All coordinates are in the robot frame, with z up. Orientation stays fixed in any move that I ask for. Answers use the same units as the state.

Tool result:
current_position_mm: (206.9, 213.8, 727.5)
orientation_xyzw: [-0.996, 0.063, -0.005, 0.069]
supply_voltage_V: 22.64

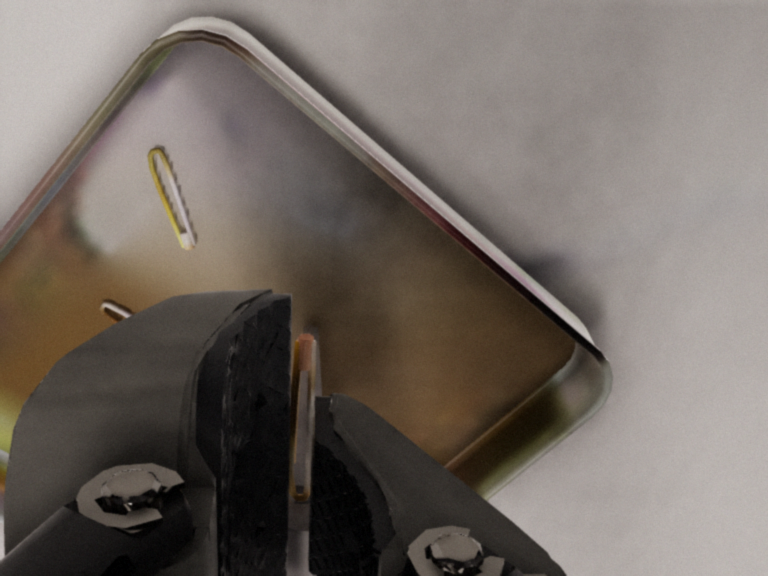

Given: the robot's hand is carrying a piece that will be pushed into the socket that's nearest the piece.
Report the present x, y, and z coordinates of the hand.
(206.9, 213.8, 727.5)
